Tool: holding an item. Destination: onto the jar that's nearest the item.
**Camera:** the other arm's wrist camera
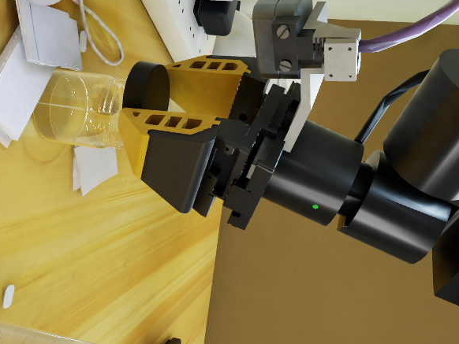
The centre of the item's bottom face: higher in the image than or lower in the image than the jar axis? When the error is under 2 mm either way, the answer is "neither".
Higher
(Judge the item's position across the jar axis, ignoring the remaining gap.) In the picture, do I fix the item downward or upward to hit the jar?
Fix it downward in the picture.
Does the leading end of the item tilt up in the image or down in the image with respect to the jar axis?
Up
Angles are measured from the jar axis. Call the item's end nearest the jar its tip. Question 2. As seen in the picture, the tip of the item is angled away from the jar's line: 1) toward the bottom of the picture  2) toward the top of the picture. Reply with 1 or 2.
2
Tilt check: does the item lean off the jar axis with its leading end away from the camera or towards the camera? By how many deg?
1 degree towards
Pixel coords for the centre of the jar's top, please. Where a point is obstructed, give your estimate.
(125, 115)
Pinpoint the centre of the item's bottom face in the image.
(137, 98)
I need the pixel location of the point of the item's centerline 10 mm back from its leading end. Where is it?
(151, 101)
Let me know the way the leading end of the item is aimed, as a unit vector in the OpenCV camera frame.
[-0.96, -0.20, 0.20]
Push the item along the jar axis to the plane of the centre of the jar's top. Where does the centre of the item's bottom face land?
(126, 97)
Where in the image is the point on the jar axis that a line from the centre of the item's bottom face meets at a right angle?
(135, 116)
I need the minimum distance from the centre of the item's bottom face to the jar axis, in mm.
11.5
